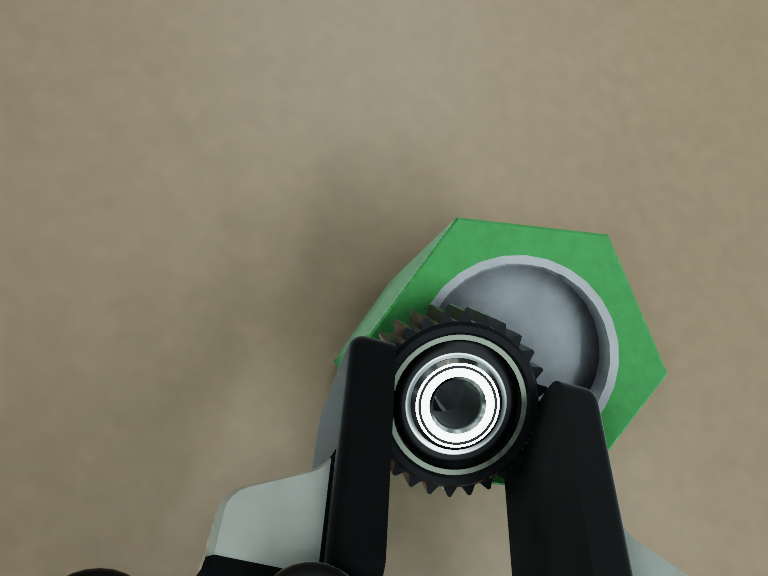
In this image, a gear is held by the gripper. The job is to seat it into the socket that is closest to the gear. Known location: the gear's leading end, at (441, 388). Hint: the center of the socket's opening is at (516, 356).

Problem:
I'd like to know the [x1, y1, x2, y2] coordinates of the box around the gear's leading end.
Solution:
[355, 303, 524, 472]

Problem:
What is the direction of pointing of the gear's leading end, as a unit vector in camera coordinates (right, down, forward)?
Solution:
[-0.14, -0.09, 0.99]

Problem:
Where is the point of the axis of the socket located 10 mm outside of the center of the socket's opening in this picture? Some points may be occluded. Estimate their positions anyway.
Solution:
(525, 363)

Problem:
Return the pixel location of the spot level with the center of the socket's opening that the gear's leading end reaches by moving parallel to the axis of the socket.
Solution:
(440, 386)

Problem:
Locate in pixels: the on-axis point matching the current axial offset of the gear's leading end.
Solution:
(518, 358)

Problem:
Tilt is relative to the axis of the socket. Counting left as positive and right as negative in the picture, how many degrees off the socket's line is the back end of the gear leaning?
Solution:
-10°

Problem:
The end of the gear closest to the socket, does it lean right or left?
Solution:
It leans left.

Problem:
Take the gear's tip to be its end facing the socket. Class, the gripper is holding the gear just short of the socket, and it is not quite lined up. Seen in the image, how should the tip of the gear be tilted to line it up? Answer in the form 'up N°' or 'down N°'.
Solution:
down 3°

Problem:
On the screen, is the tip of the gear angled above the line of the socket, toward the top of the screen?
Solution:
Yes

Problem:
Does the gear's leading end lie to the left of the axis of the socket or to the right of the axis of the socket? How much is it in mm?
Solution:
left, 12.8 mm

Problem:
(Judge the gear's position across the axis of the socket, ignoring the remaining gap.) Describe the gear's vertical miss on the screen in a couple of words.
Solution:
Too far down

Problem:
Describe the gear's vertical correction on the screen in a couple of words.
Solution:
Move it up

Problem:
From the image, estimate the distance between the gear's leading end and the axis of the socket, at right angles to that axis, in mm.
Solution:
13.8 mm
